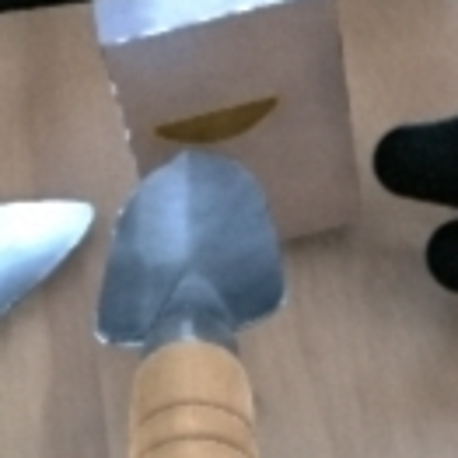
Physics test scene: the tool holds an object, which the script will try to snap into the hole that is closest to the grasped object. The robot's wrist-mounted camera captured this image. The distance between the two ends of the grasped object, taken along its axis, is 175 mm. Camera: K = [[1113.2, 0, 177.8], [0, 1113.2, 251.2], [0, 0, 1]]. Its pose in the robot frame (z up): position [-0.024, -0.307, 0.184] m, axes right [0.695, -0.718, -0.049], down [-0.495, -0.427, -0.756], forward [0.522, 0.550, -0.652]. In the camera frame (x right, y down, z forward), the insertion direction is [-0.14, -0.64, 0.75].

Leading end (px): (188, 150)
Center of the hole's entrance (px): (218, 126)
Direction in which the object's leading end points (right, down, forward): [0.00, -0.51, 0.86]
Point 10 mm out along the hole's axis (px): (226, 151)
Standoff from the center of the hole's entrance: 18 mm
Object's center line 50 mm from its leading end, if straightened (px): (229, 313)
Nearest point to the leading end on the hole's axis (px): (232, 173)
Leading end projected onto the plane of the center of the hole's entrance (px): (177, 103)
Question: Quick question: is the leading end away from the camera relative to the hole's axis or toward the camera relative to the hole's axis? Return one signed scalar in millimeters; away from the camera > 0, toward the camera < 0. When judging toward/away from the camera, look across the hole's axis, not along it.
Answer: -9
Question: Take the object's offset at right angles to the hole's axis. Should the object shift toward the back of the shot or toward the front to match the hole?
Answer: Toward the back
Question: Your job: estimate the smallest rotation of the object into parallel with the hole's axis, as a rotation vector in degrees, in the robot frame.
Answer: [8, -6, 7]
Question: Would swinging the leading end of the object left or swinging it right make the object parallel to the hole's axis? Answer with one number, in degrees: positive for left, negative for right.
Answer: 5
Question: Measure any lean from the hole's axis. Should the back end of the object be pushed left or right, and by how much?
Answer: Right, 5°
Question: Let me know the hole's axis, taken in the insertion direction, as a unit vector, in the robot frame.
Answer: [0.62, 0.79, 0.00]
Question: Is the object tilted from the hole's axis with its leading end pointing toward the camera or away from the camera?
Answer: Away
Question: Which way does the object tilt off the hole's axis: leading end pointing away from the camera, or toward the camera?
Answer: Away
